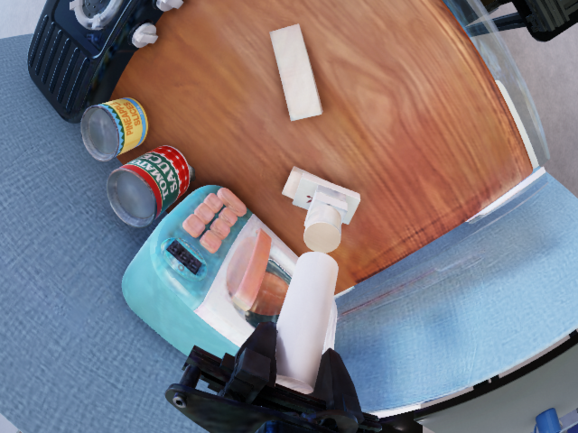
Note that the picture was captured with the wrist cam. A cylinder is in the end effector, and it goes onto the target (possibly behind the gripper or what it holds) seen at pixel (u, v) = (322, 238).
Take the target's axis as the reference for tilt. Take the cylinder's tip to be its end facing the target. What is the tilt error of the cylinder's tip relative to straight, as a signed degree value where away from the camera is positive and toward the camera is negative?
-8.8°
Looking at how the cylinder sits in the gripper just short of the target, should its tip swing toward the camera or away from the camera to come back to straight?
Its tip should swing 8.8° away from the camera.
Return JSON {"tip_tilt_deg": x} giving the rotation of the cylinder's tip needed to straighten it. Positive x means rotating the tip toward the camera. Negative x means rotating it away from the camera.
{"tip_tilt_deg": -8.8}
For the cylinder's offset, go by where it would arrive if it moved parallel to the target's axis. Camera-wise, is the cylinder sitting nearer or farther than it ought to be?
farther
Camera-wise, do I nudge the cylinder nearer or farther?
nearer
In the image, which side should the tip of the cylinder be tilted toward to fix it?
Left
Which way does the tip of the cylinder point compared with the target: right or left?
Right
